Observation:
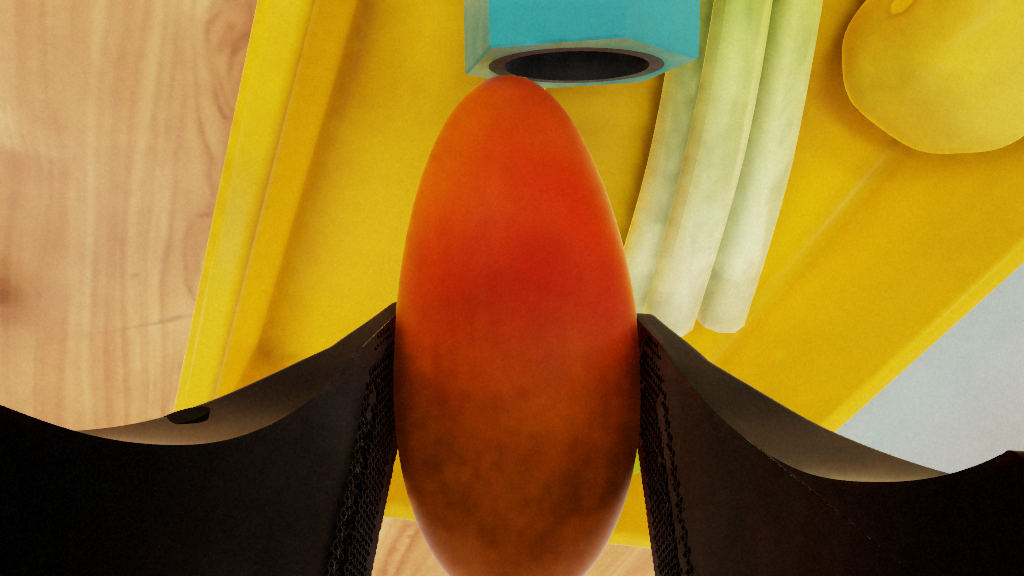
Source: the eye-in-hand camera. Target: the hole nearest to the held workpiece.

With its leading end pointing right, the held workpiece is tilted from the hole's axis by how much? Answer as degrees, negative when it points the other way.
-1
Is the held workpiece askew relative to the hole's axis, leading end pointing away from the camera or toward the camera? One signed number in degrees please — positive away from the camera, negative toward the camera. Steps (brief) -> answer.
If it were straight, the held workpiece would be seen about 79° from end-on
It's seen about 62° from end-on
Its tail end leans 79 - 62 = 17° toward the camera, so its leading end points away from the camera
Final answer: +17
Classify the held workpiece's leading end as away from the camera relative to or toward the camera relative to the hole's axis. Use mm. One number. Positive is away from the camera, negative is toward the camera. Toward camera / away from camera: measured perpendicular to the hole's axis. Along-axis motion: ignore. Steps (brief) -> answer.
Leading end at [508, 80], hole at [576, 67]
Gap along the axis ≈ 3.9 mm
Pushed straight in, it lands at [508, 63]
Its miss has a component of 5.4 px toward the camera
Scale that way ≈ 0.9 px/mm
Offset = 5.4 / 0.9 = 6.0 mm
Final answer: -6.0
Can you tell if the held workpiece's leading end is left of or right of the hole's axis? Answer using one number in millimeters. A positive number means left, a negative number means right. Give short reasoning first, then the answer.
Leading end at [508, 80], hole at [576, 67]
Gap along the axis ≈ 3.9 mm
Pushed straight in, it lands at [508, 63]
Its miss has a component of 67.4 px left
Scale that way ≈ 4.05 px/mm
Offset = 67.4 / 4.05 = 16.6 mm
Final answer: +16.6
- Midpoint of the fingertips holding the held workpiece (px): [520, 303]
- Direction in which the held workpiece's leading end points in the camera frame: [-0.02, -0.98, 0.18]
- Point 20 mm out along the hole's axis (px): [575, 148]
